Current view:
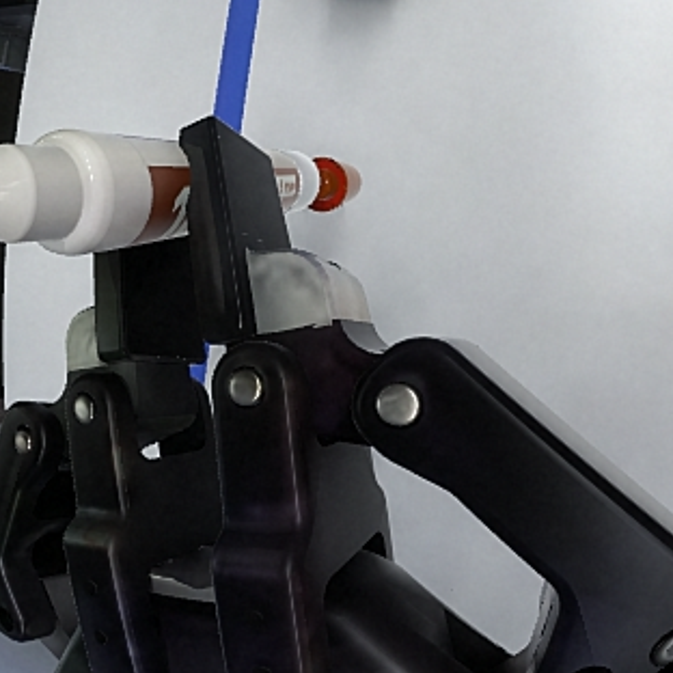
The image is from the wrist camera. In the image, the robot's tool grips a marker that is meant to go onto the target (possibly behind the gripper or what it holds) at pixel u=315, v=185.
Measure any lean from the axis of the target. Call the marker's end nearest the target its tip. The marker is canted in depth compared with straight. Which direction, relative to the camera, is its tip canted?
Away from the camera
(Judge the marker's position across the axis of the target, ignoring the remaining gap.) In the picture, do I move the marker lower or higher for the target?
Move it lower in the picture.
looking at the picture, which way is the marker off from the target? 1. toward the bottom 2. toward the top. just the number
2
